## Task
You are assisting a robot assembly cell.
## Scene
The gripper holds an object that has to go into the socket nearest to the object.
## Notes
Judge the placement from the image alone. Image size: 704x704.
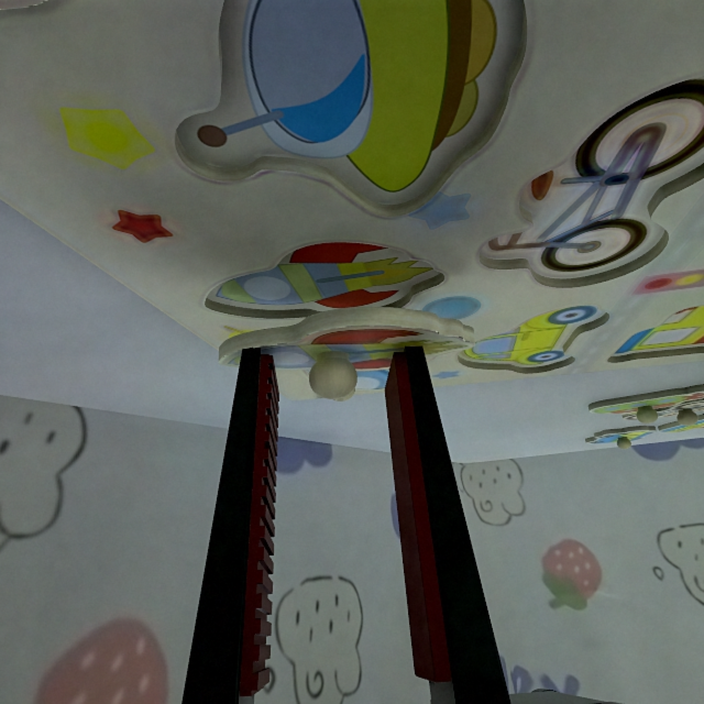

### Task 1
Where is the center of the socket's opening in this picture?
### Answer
(322, 290)
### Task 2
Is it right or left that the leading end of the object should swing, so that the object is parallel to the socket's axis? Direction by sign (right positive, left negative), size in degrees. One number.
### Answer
-1
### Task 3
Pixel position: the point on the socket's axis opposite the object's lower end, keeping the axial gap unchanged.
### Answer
(323, 343)
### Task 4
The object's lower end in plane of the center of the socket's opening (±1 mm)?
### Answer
no
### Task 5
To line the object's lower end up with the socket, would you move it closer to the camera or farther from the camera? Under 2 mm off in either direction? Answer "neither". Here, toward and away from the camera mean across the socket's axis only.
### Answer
farther
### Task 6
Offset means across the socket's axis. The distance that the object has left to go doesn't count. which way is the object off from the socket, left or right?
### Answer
right
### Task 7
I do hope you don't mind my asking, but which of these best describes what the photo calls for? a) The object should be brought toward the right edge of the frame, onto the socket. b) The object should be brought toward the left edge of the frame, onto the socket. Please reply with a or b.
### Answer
b
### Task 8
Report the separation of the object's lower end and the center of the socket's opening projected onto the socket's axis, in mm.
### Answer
17
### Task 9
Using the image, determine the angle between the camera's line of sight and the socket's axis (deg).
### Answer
62
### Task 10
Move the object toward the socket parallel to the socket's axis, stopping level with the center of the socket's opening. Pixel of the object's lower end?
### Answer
(341, 283)
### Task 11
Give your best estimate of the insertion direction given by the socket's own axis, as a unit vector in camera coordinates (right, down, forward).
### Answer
[-0.05, -0.94, 0.34]
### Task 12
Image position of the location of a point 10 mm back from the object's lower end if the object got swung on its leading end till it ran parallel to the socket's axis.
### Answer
(344, 372)
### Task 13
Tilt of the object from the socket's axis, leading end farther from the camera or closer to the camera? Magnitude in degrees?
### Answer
5 deg closer
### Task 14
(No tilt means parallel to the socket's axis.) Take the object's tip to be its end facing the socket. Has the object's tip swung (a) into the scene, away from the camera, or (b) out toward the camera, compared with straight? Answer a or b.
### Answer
b
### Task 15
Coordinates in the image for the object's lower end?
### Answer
(343, 338)
